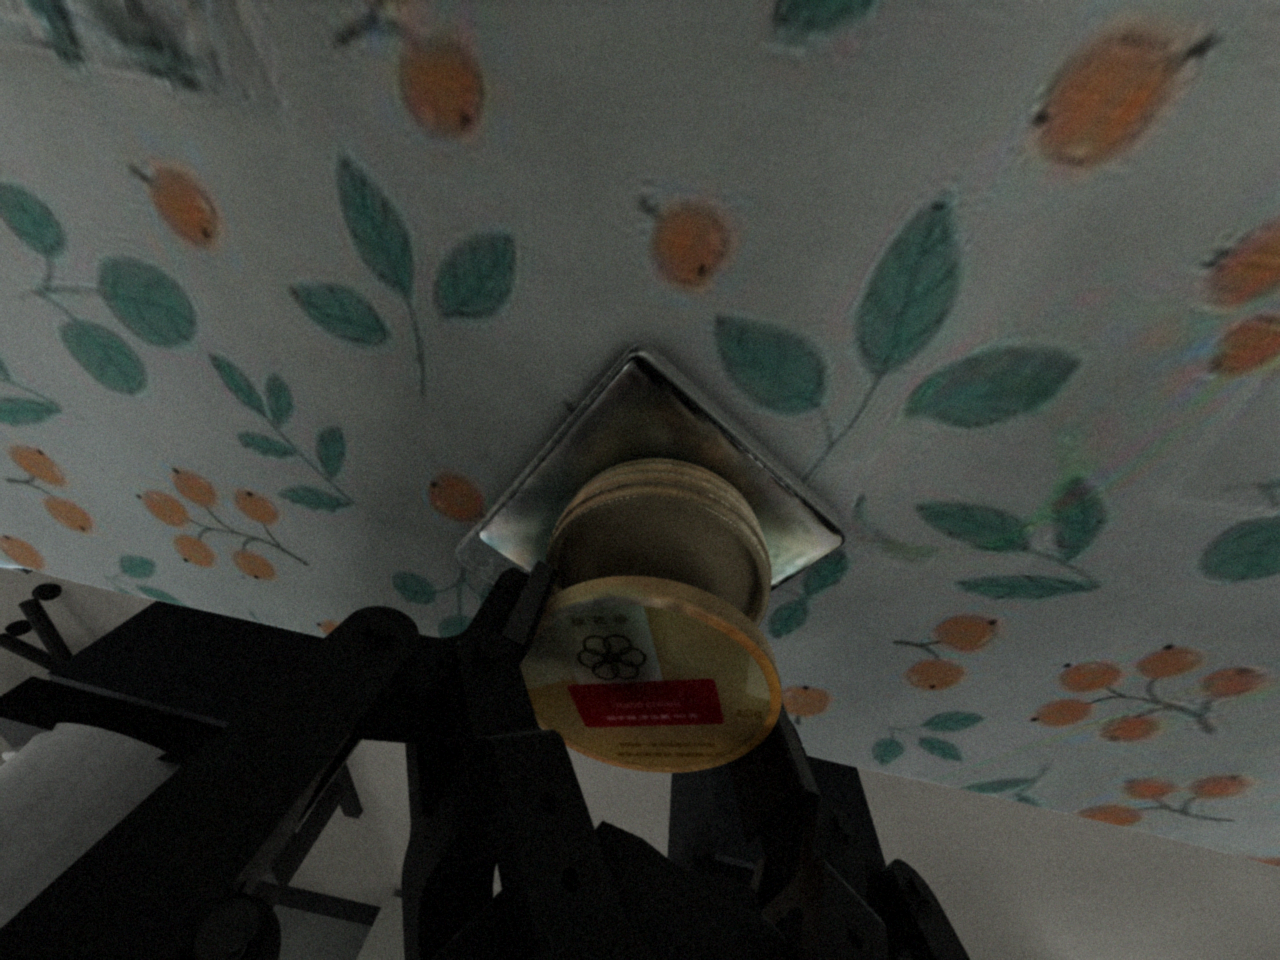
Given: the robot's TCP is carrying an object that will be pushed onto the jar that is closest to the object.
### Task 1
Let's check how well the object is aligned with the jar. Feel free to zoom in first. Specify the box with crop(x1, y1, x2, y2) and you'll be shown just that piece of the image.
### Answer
crop(370, 360, 800, 790)
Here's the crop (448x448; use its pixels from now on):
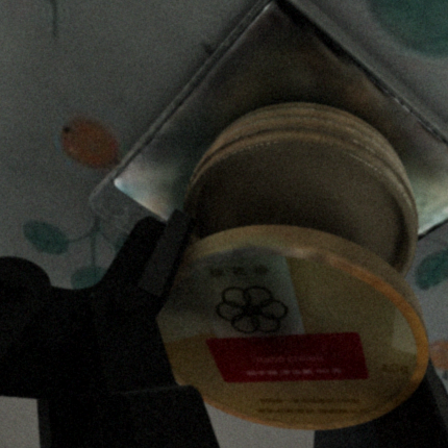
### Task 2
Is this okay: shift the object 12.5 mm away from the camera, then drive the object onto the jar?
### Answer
No. That move goes the wrong way. Shift the object 12.5 mm toward the camera. Then push it straight on.
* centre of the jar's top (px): [296, 241]
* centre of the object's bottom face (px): [286, 327]
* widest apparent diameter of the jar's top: 237 px
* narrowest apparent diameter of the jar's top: 177 px
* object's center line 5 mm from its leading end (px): [284, 344]
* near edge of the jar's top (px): [308, 141]
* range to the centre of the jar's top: 14.0 cm
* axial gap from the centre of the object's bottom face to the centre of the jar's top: 20.6 mm
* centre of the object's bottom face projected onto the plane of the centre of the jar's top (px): [293, 270]
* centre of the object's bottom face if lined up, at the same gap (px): [288, 297]
